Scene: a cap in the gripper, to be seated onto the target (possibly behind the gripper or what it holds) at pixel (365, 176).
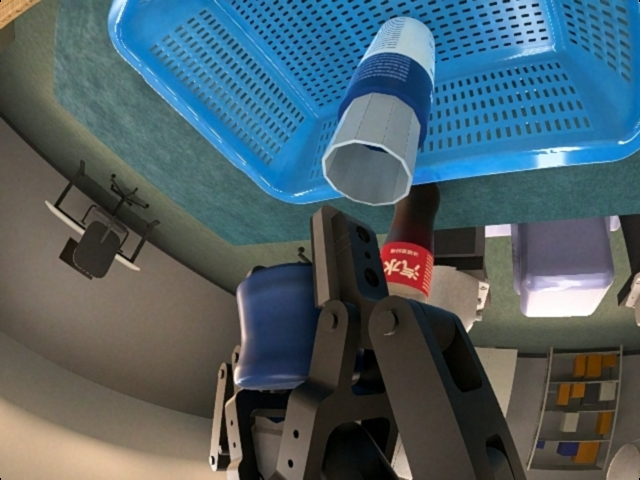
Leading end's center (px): [293, 287]
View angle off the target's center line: 48.4 degrees
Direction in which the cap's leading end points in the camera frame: [-0.13, -0.83, 0.54]
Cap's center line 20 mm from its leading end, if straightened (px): [275, 333]
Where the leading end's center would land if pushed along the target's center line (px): [330, 194]
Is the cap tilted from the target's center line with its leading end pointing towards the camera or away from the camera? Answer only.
Away
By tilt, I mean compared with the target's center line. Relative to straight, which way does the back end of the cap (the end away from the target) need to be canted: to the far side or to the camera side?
Far side
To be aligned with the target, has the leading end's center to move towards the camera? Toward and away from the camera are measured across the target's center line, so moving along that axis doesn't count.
Yes
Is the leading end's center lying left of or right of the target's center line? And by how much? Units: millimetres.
12.0 mm left
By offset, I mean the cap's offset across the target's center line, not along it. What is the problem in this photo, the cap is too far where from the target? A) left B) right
A
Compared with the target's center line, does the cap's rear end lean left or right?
Right
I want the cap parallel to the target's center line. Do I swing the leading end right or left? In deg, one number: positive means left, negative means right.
-25.0
